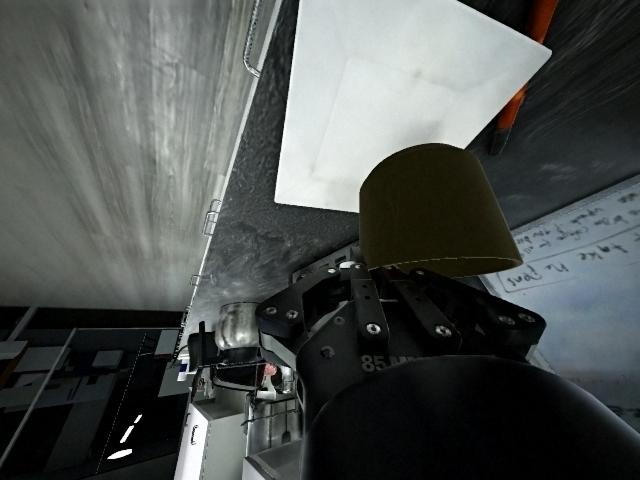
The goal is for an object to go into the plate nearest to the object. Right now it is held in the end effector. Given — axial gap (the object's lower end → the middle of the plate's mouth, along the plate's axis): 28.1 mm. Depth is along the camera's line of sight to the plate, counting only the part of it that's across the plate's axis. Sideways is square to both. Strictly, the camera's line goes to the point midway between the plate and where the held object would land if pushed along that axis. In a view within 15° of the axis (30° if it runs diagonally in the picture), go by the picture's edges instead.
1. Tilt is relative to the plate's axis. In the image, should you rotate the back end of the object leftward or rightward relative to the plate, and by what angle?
Rightward, 13°
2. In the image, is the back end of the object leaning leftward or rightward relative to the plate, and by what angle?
Leftward, 13°
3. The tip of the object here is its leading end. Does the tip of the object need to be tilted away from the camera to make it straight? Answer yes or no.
yes
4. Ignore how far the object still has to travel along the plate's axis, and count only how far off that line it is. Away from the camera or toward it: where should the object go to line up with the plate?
Toward it
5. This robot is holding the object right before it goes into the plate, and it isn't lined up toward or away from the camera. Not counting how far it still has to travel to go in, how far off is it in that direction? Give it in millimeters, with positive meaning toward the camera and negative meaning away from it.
-29.2 mm
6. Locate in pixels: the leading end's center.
(410, 175)
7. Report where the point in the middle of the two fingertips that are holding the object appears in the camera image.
(360, 257)
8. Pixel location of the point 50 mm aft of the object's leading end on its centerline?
(419, 223)
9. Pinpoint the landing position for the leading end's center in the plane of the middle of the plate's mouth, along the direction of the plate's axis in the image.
(400, 158)
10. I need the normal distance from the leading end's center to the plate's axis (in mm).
30.6 mm
